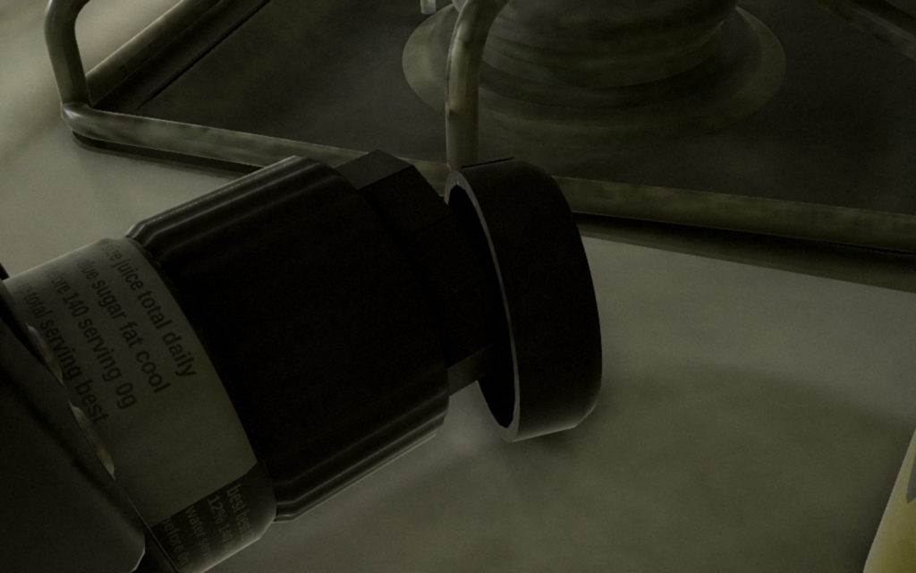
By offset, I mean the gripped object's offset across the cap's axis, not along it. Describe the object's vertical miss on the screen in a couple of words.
Too far up

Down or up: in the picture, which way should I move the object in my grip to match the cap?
down

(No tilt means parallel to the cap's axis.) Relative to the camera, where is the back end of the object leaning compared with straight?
Toward the camera

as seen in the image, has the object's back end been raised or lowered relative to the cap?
it's been lowered.

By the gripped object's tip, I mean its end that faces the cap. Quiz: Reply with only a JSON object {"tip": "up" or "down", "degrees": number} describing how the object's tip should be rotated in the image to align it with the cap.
{"tip": "down", "degrees": 15}

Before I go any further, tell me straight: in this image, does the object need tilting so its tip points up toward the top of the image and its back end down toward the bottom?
No

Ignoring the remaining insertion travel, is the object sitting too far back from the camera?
No.

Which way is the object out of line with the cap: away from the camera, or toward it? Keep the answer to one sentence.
It is out of line toward the camera.
